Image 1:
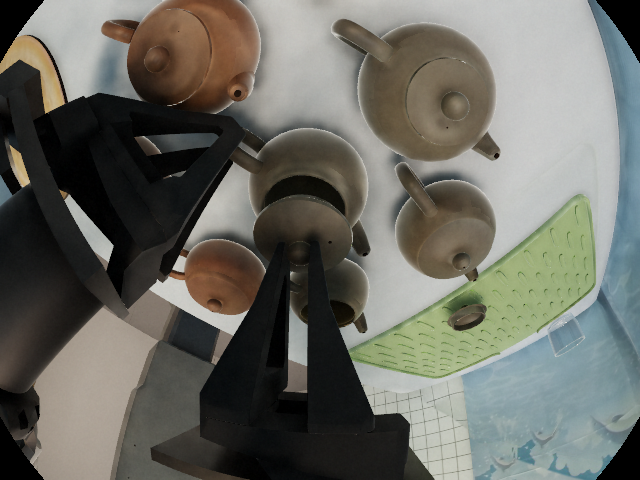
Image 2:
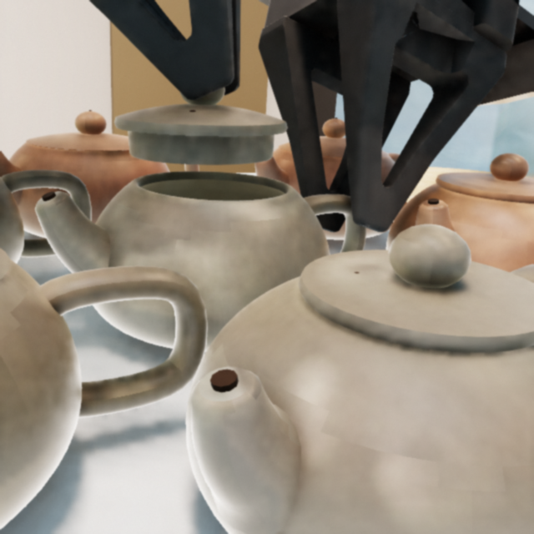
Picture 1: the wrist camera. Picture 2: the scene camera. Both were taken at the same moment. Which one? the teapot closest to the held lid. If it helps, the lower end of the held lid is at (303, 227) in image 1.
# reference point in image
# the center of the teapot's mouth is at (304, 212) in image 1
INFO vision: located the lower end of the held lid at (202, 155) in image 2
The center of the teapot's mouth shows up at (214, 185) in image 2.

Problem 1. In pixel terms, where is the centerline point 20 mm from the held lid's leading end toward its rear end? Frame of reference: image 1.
(300, 254)

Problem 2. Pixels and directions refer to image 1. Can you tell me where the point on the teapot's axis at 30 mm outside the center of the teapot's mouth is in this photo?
(298, 249)

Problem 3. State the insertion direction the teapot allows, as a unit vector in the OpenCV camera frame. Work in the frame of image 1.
[0.04, -0.66, 0.75]

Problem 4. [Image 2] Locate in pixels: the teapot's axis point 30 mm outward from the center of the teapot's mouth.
(217, 84)

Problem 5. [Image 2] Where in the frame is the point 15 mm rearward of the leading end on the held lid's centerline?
(202, 104)

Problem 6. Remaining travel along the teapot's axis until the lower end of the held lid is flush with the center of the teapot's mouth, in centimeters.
0.89 cm

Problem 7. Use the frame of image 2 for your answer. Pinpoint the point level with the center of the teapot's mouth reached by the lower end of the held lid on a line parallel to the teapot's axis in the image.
(201, 184)

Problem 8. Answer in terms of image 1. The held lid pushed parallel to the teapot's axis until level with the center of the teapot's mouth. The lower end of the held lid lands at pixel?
(305, 217)

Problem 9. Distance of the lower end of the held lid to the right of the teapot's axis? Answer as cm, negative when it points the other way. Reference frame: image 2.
-0.39

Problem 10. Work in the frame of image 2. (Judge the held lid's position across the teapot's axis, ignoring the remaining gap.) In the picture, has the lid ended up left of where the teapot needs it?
Yes

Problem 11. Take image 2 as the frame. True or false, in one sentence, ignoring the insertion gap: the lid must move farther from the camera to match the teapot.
False, it must not move farther from the camera.

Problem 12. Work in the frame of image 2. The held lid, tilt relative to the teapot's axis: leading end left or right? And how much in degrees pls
Right, 1°
